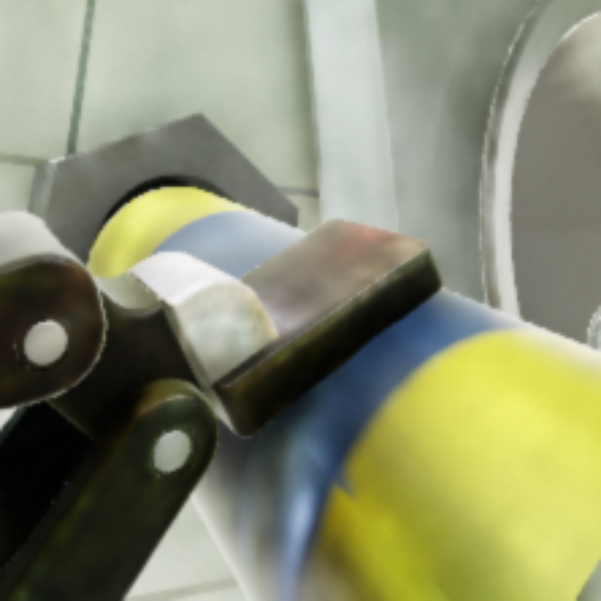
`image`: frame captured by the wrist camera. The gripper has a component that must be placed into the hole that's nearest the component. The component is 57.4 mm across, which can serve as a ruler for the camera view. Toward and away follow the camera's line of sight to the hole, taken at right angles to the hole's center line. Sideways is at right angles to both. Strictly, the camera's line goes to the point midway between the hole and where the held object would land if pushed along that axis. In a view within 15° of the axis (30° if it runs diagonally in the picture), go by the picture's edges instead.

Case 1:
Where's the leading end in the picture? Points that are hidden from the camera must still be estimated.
[171, 273]

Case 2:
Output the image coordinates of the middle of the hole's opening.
[178, 266]

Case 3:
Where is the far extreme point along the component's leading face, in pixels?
[245, 293]

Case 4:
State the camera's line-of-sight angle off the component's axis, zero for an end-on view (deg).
27°

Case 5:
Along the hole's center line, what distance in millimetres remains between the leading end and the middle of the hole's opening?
6.0 mm

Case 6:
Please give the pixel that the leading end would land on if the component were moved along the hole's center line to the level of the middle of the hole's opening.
[164, 271]

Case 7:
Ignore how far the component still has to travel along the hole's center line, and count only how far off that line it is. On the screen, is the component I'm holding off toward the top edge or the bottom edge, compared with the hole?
bottom

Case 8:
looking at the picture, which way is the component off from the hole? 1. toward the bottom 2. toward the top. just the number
1

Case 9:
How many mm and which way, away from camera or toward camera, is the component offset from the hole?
4.6 mm toward the camera.

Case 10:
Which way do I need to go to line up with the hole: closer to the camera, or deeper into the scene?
Deeper into the scene.

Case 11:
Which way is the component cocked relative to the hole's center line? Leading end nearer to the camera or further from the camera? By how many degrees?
0°

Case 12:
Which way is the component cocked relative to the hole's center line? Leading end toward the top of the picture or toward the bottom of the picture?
Up
